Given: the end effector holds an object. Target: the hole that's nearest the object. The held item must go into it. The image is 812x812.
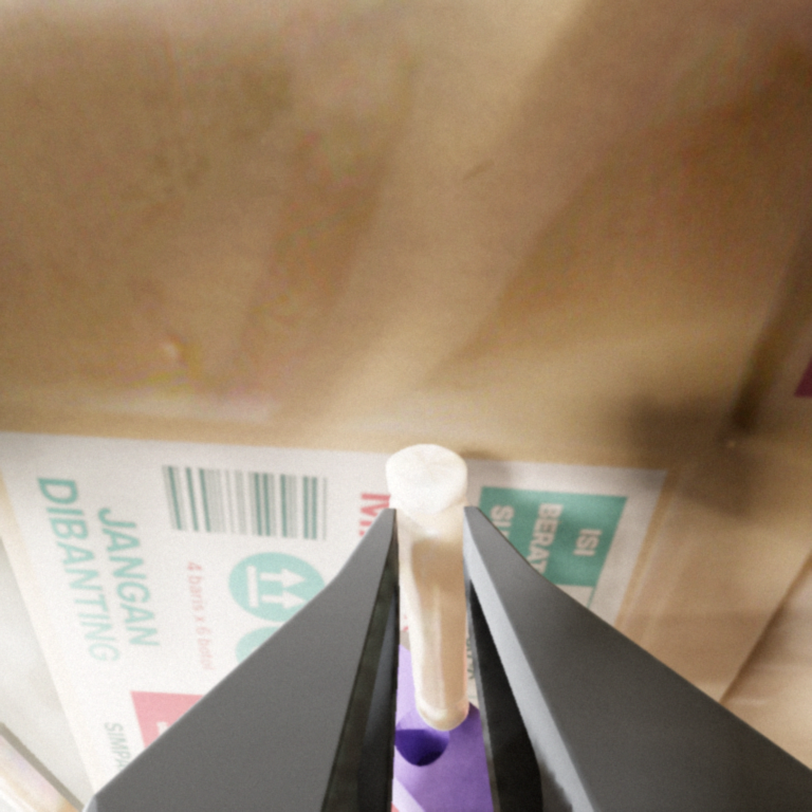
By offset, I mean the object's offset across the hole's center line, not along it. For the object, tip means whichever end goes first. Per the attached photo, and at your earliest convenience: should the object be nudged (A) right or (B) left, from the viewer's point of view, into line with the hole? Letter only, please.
B
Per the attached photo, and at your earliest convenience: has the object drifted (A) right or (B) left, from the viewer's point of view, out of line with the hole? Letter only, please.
A
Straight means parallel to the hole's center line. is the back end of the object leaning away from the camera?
no
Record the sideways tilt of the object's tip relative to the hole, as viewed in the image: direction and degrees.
Left, 8°
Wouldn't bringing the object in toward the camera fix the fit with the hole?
Yes
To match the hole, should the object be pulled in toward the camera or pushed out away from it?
Pulled in
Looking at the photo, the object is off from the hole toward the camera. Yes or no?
No
